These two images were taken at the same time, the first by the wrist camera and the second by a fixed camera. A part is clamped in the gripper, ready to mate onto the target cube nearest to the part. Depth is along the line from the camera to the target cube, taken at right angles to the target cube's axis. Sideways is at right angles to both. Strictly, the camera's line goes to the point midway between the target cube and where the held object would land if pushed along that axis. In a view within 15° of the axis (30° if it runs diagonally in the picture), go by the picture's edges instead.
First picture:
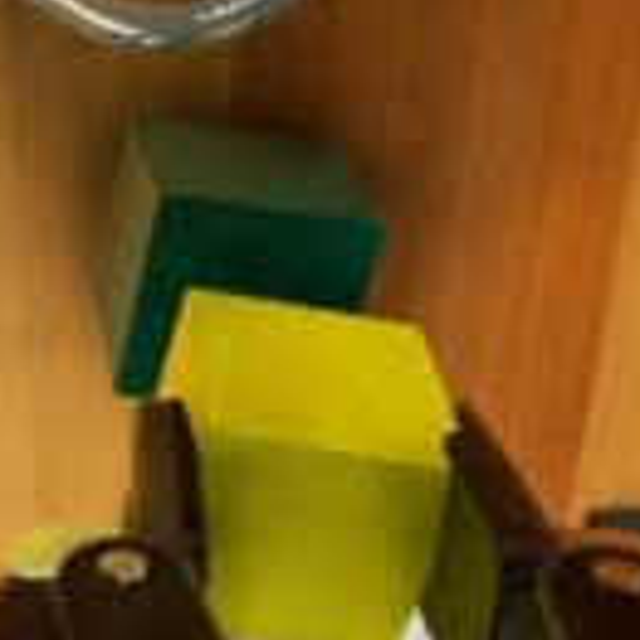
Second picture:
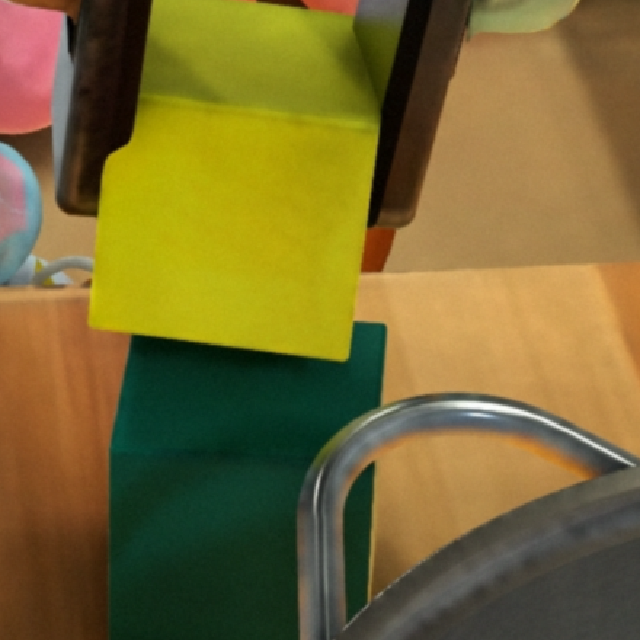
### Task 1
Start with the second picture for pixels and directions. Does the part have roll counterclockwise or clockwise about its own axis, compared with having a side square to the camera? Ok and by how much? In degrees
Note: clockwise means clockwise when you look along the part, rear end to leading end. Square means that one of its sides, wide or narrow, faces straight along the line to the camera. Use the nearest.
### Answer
Clockwise, 2.1°

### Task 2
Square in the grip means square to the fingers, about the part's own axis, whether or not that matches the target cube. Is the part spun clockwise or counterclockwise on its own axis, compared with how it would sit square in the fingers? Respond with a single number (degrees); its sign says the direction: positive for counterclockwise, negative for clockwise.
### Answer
-10.8

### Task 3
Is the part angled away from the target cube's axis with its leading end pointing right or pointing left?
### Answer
Left

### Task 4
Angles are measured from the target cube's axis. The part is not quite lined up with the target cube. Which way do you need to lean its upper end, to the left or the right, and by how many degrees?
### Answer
To the left, 4.5°

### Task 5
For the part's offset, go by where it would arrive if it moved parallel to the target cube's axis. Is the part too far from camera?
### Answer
Yes

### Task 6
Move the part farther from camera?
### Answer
No

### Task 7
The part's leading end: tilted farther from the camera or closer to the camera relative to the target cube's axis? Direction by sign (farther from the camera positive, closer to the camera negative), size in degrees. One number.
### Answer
-4.2

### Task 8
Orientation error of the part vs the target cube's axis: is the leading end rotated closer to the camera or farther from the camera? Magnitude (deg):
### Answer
Closer, 4.2°
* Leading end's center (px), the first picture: (271, 400)
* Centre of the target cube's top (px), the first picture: (248, 314)
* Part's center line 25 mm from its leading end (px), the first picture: (299, 529)
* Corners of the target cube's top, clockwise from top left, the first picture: (160, 193), (392, 225), (327, 423), (112, 398)
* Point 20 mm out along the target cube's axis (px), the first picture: (283, 395)
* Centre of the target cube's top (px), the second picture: (252, 382)
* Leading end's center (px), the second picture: (229, 286)
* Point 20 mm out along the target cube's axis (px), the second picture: (256, 231)
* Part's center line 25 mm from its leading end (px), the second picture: (252, 88)
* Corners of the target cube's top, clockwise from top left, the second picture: (135, 303), (389, 320), (376, 466), (106, 448)
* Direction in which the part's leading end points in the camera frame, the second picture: [-0.12, 0.87, 0.47]
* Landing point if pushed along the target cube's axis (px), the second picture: (227, 342)
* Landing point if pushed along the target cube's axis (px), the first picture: (259, 369)

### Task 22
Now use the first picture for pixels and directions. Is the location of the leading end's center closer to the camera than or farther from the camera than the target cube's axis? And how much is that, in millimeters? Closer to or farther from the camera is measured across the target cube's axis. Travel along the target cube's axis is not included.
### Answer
Farther, 8.5 mm
